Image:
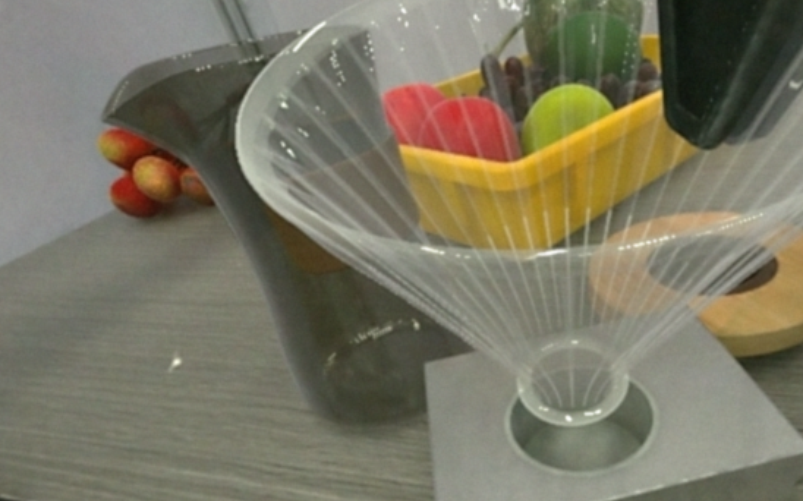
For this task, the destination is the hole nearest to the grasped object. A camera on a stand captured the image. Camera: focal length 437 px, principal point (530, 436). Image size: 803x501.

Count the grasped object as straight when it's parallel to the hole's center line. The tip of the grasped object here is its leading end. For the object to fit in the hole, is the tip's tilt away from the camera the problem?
Yes
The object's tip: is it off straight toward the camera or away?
Away, by 11°.
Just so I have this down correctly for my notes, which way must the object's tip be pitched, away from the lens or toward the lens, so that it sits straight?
Toward
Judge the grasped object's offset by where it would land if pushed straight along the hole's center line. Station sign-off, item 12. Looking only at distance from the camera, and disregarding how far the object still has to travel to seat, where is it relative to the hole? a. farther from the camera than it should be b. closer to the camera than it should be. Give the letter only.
a
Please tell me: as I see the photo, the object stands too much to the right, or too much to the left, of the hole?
Too much to the left
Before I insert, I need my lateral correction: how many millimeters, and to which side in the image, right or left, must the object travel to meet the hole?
2.0 mm, right
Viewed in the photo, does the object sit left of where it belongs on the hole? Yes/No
Yes
